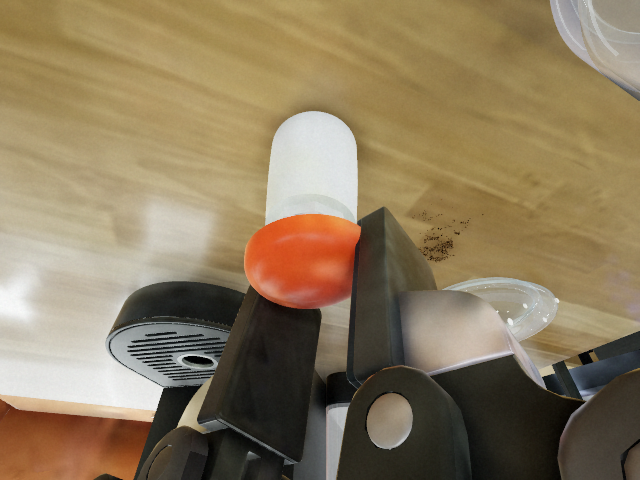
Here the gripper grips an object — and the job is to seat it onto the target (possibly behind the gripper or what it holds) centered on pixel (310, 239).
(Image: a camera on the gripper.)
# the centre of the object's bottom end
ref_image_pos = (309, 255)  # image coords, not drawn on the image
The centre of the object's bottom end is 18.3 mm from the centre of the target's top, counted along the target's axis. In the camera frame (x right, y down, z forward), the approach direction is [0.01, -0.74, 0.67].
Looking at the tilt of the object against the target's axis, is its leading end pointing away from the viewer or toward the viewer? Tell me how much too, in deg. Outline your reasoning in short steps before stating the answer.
If it were straight, the object would be seen about 51° from end-on
It's seen about 55° from end-on
Its rear end leans 55 - 51 = 4° away from the viewer, so its leading end points toward the viewer
Answer: 4° toward

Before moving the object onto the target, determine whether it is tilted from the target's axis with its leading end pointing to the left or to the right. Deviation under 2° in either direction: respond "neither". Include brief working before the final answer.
Leading end at (309, 255)
10 mm back along its center line: (312, 294)
If it were straight, that would be at (308, 292)
The difference has a component of 4.1 px to the right
At about 4.75 px/mm, that's 4.1 / 4.75 = 0.9 mm
Its rear end leans asin(0.9 / 10) = 5° that way, so its leading end points to the left
Answer: left

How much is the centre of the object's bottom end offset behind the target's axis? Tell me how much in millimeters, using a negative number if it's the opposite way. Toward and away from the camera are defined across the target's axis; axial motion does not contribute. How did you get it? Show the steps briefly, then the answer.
Leading end at (309, 255), target at (310, 239)
Gap along the axis ≈ 18.3 mm
Pushed straight on, it lands at (312, 203)
Its miss has a component of 36.1 px toward the viewer
Scale that way ≈ 2.47 px/mm
Offset = 36.1 / 2.47 = 14.6 mm
Answer: -14.6

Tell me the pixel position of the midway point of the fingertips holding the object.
(337, 270)

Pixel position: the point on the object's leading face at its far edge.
(307, 286)

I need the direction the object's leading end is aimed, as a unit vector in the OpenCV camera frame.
[-0.07, -0.79, 0.61]

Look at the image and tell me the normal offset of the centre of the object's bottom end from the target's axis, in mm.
14.6
